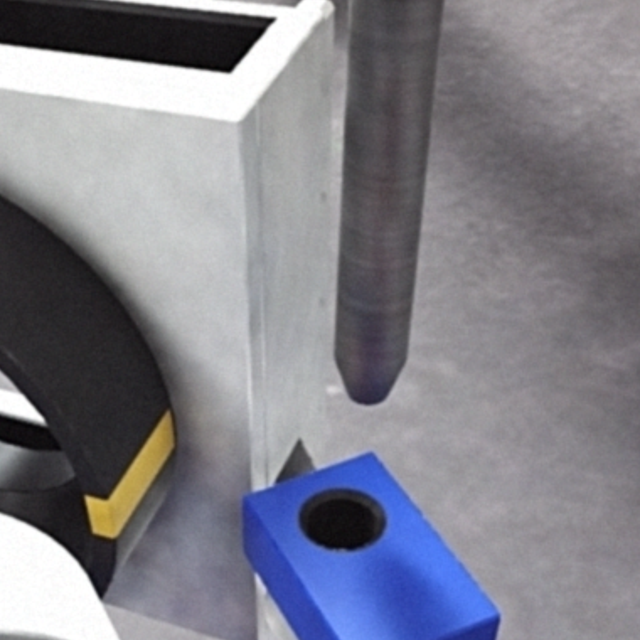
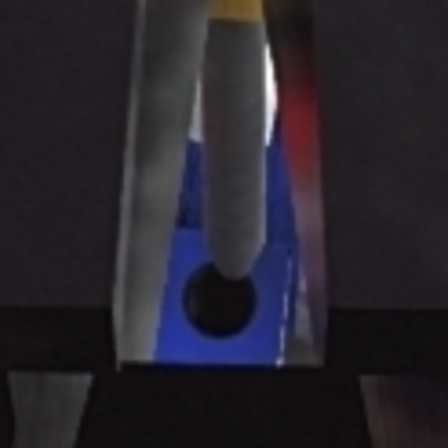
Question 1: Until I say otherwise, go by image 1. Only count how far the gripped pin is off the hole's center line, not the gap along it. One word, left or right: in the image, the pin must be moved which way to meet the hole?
left

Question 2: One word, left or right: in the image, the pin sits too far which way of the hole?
right

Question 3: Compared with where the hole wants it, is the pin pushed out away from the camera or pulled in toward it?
Pushed out

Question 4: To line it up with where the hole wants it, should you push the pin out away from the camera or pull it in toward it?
Pull in

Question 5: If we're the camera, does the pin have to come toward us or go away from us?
toward us
